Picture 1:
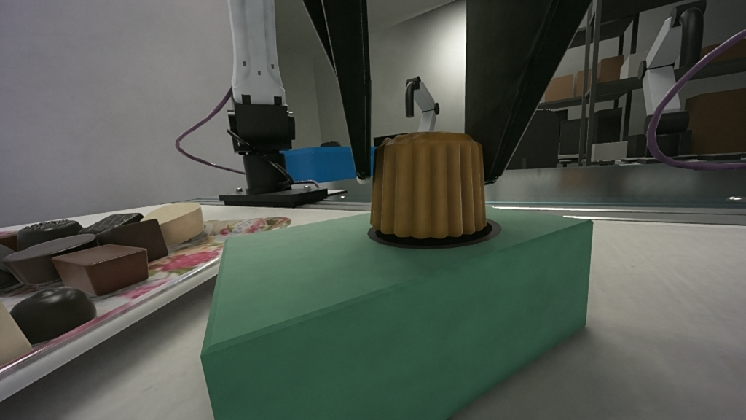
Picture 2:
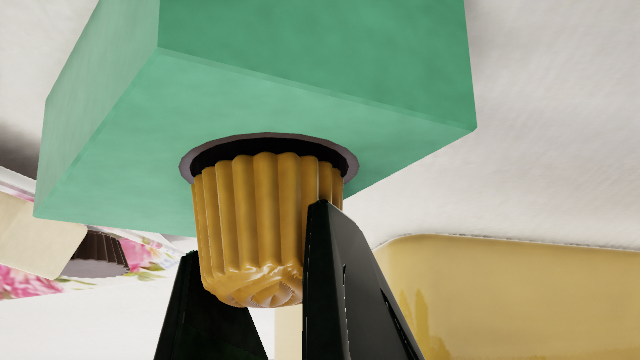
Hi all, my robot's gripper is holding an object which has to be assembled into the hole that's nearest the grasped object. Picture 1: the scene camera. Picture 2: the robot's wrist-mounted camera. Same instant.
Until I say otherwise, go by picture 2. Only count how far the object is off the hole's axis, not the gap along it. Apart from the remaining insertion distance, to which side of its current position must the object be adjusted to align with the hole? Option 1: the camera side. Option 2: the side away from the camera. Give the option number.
1
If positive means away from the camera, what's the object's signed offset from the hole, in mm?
+2.2 mm
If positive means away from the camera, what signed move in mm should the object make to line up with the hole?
-2.2 mm
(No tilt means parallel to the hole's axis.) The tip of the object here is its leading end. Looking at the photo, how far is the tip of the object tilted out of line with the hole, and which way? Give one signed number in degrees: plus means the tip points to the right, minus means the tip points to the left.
-2°
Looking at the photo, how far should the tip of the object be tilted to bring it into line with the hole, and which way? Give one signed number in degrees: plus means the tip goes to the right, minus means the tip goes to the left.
2°
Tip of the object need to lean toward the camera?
Yes
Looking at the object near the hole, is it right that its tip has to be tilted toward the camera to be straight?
Yes
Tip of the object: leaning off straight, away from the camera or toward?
Away
